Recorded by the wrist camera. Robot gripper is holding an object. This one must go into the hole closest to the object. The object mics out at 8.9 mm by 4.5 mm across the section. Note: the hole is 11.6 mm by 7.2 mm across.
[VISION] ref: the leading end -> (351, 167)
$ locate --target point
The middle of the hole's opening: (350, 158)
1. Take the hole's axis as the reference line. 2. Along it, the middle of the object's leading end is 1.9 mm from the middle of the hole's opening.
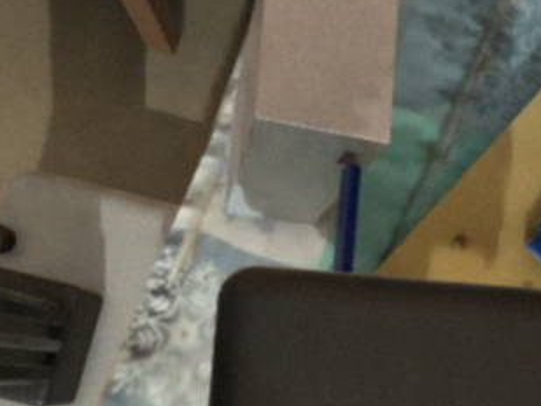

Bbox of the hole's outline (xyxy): [335, 150, 366, 166]
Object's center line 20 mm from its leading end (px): (346, 228)
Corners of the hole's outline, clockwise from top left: (345, 150), (366, 154), (355, 166), (335, 163)
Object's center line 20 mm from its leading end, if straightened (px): (347, 226)
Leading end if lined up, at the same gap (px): (350, 164)
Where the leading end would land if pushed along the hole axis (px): (351, 161)

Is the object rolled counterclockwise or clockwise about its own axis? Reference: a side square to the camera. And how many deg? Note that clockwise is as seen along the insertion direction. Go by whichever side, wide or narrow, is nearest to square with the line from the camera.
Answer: Unclear from this view: probably between 34 deg clockwise and 3 deg clockwise. A closer look or another angle would help.

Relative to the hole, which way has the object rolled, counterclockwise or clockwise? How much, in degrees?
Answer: Unclear from this view: somewhere between 30 deg clockwise and 0 deg. A closer look or another angle would help.

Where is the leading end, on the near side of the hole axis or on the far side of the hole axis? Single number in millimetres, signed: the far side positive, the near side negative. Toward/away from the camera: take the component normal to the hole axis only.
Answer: +2.0

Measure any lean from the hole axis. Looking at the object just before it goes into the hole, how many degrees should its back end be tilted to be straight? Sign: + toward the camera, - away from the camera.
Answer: +8°

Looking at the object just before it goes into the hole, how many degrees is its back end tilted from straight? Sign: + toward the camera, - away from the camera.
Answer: -8°
